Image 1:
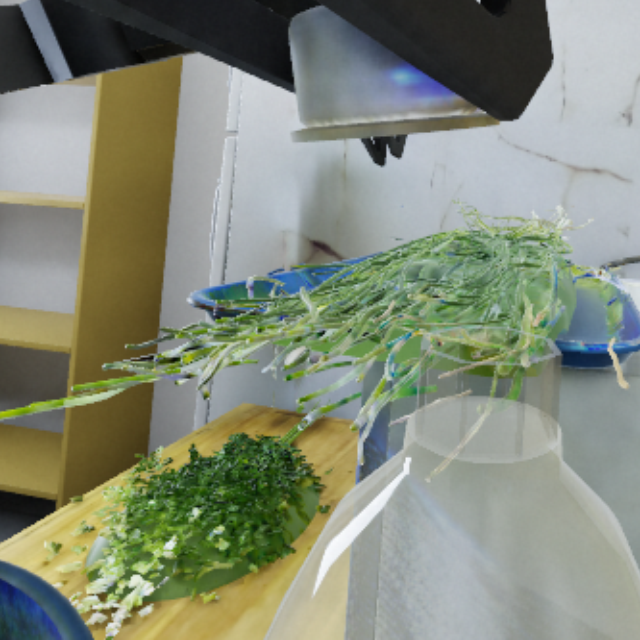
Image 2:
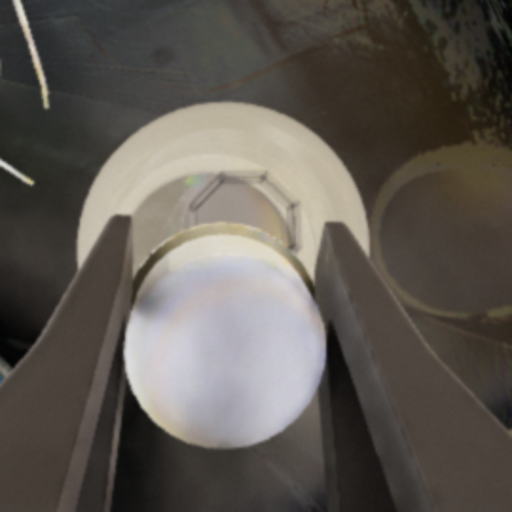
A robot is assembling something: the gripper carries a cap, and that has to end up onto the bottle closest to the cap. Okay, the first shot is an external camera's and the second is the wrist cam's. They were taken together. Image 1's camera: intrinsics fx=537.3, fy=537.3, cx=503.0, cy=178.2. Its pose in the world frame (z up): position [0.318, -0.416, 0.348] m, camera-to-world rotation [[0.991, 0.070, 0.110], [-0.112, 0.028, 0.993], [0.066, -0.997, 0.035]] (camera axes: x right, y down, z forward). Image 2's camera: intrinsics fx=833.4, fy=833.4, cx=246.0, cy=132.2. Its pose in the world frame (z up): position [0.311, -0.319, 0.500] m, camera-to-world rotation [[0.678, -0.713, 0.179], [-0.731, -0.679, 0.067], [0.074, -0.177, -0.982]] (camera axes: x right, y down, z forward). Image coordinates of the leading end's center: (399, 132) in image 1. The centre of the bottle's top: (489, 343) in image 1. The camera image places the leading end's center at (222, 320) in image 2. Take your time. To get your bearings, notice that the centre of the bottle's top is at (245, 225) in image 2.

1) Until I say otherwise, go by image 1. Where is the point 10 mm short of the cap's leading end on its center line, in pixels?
(393, 69)

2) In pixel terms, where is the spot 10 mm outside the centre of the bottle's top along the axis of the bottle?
(493, 286)

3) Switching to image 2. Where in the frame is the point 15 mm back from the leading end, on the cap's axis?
(225, 346)

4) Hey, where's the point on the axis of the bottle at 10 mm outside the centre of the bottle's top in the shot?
(249, 222)

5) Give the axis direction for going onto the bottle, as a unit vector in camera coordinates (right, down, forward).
[-0.07, 0.18, 0.98]

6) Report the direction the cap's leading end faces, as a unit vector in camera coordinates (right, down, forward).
[-0.06, -0.04, 1.00]

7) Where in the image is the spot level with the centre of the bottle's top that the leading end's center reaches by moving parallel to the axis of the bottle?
(214, 312)

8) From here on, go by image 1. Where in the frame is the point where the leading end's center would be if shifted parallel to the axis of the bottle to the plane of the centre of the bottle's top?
(383, 352)

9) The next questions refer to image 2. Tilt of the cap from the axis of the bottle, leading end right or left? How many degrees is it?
Right, 1°

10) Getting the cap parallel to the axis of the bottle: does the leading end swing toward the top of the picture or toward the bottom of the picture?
Down

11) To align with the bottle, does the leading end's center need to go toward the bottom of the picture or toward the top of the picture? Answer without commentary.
Up

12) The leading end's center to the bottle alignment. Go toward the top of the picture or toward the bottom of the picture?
Up
